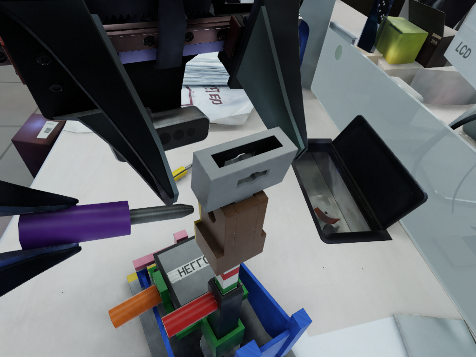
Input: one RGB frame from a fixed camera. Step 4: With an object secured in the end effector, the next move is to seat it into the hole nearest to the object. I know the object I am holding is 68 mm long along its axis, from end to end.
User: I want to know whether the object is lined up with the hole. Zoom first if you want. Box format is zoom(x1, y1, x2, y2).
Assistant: zoom(130, 140, 250, 260)
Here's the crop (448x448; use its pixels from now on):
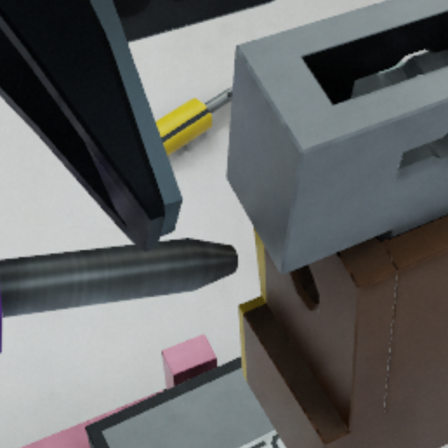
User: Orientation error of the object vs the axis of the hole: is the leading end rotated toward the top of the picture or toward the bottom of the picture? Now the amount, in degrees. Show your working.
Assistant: Leading end at (234, 258)
20 mm back along its center line: (80, 278)
If it were straight, that would be at (88, 317)
The difference has a component of 38.8 px toward the top of the picture
At about 8.01 px/mm, that's 38.8 / 8.01 = 4.8 mm
Its back end leans asin(4.8 / 20) = 14° that way, so its leading end points toward the bottom of the picture
Answer: Down, 14°
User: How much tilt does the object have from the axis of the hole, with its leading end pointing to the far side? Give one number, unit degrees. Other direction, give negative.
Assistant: 4
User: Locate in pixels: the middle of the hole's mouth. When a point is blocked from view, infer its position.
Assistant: (303, 279)
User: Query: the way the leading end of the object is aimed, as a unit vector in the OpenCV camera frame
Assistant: [0.89, -0.07, 0.46]
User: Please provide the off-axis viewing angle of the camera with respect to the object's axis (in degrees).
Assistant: 73°
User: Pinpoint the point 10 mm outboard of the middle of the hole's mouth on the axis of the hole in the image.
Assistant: (236, 308)
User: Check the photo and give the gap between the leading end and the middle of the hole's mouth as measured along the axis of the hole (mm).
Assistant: 7.6 mm
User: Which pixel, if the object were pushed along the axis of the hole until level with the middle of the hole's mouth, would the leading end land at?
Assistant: (285, 238)
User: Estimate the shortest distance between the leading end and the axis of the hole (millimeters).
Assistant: 6.1 mm
